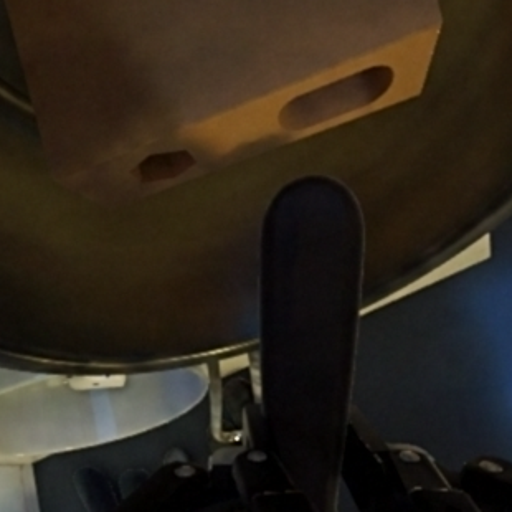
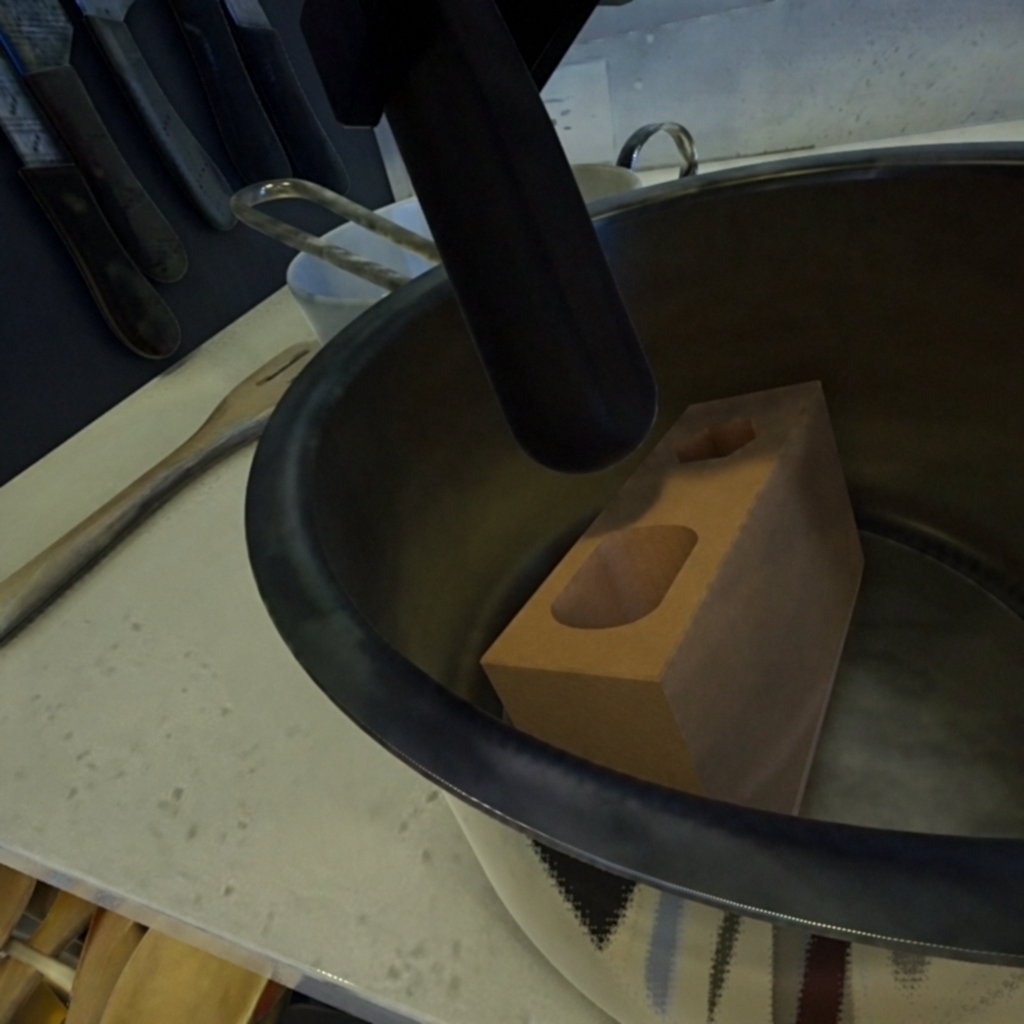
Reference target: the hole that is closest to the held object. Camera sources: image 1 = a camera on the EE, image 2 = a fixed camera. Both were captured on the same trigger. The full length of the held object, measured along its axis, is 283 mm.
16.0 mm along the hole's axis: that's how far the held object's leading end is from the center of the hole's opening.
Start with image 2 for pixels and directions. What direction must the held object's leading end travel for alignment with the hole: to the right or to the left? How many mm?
4.4 mm left
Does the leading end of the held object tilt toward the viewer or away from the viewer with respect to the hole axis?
Toward
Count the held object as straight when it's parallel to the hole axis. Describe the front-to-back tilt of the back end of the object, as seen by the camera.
Leaning away from the camera
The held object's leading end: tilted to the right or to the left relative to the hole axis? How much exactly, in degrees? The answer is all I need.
1° right
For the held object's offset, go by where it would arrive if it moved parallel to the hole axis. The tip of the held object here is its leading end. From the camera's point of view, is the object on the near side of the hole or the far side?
The far side.
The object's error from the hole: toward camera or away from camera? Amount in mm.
Away from camera, 8.7 mm.
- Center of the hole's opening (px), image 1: (334,101)
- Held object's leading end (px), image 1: (313,174)
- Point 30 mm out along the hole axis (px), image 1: (360,211)
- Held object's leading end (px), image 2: (609,468)
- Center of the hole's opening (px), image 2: (624,572)
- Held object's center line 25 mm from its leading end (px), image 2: (554,339)
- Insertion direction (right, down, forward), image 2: [0.40, 0.85, 0.36]
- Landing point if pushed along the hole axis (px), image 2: (638,542)
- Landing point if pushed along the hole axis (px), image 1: (299,117)
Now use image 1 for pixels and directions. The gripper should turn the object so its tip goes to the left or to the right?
So the tip goes to the left.
